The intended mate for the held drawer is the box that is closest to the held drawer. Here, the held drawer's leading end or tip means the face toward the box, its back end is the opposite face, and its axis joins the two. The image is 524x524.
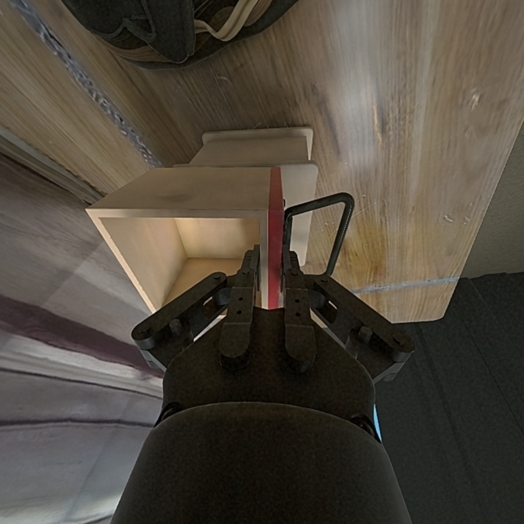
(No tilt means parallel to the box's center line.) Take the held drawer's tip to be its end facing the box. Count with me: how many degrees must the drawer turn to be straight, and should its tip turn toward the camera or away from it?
10 degrees, toward the camera.

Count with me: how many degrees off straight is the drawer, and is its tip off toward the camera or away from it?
10 degrees, away from the camera.

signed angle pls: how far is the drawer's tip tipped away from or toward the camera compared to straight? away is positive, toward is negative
+10°

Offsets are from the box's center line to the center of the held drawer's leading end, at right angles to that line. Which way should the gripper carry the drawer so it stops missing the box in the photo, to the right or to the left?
It should carry it to the right.

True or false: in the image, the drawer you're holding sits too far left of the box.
True

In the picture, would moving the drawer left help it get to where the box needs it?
No

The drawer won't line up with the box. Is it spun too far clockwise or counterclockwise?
It's spun 3° too far clockwise.

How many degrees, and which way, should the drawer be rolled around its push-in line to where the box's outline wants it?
3° counterclockwise.

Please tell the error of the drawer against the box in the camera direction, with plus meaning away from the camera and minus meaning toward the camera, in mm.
-11.2 mm
